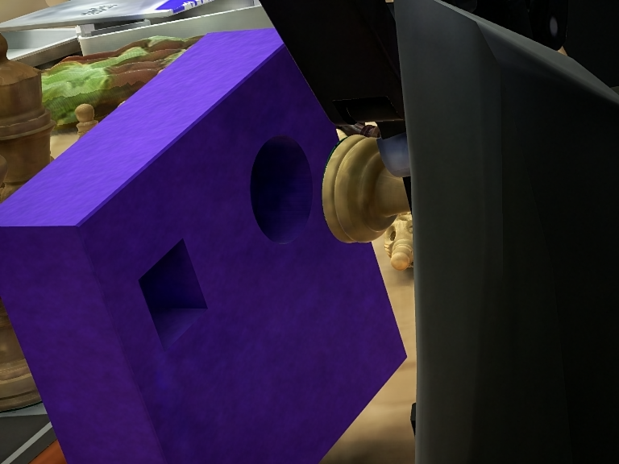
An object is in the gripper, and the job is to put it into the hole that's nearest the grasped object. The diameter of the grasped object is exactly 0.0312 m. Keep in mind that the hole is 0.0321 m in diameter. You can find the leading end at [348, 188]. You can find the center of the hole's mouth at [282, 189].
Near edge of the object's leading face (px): [319, 189]
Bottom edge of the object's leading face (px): [345, 242]
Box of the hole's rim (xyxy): [250, 134, 312, 243]
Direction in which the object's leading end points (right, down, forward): [-0.85, -0.08, 0.53]
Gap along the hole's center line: 23.2 mm
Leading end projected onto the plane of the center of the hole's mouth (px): [282, 189]
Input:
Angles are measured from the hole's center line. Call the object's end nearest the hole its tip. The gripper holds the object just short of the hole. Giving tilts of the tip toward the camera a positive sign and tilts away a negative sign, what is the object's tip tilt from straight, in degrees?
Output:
+2°
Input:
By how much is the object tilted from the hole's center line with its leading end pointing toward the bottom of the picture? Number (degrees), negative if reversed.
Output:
-5
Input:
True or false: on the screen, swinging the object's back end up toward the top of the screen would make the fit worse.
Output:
False
